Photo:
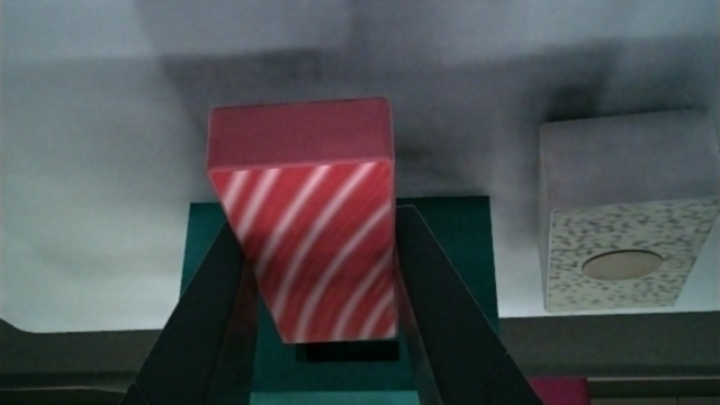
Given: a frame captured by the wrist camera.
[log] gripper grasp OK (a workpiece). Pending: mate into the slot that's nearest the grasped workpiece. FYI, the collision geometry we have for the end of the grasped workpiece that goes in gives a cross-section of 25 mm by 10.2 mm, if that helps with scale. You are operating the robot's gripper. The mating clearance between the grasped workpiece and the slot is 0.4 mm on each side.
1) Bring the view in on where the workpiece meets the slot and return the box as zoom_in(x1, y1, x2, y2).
zoom_in(150, 5, 550, 405)
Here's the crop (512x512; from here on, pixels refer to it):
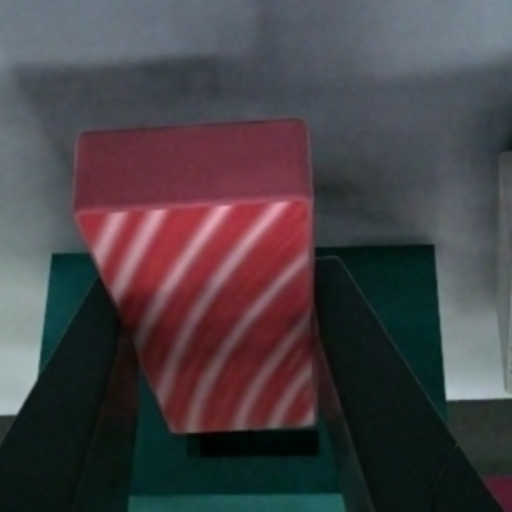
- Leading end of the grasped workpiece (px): [243, 402]
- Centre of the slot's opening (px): [252, 429]
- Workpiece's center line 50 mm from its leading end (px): [214, 271]
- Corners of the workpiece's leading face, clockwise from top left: [170, 378], [314, 370], [318, 426], [170, 435]
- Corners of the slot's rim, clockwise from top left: [188, 403], [318, 401], [319, 455], [186, 457]
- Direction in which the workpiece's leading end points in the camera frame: [0.05, 0.47, 0.88]
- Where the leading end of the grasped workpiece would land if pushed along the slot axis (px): [255, 444]
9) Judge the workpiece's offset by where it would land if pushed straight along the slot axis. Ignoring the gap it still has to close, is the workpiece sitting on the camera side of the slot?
Yes
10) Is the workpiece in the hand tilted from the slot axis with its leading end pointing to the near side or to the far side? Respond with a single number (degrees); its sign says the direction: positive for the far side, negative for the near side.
-0.9
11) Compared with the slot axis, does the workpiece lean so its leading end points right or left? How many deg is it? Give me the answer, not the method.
Left, 1.2°
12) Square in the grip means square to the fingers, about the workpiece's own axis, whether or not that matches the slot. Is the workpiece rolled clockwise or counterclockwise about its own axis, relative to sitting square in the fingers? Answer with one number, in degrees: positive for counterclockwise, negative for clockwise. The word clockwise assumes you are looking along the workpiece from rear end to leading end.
-1.3
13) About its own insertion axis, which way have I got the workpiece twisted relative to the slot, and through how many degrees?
Counterclockwise, through 2.9 degrees.
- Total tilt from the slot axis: 1.5°
